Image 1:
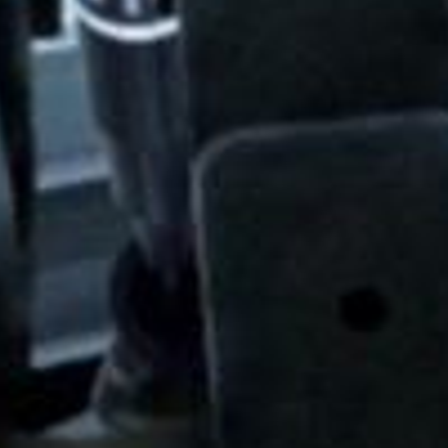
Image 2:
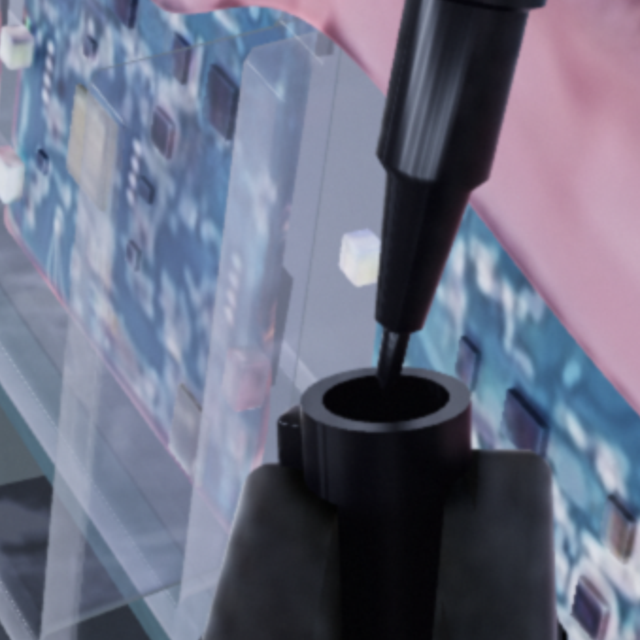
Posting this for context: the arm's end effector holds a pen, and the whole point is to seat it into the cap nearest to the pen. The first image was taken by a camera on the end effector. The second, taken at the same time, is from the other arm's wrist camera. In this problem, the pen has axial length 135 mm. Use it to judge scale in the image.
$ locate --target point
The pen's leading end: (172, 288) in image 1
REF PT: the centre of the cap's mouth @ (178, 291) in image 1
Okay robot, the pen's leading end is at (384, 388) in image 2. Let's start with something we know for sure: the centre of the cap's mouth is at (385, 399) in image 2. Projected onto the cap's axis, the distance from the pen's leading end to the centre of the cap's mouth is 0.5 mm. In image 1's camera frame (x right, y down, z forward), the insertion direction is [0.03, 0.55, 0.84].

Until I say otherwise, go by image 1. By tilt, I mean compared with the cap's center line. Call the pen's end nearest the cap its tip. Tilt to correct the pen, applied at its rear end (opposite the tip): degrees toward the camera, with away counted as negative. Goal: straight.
14°
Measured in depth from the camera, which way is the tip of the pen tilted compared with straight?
Toward the camera
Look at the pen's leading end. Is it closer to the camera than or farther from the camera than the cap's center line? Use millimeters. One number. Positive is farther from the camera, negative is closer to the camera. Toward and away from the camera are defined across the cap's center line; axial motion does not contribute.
0
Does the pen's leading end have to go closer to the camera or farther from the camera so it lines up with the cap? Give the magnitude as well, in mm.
0 mm
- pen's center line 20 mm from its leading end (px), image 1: (156, 142)
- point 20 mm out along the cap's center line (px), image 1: (171, 207)
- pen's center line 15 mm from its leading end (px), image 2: (433, 165)
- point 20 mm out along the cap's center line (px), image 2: (376, 99)
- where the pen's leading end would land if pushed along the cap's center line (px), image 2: (385, 396)
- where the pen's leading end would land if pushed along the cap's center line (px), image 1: (172, 290)
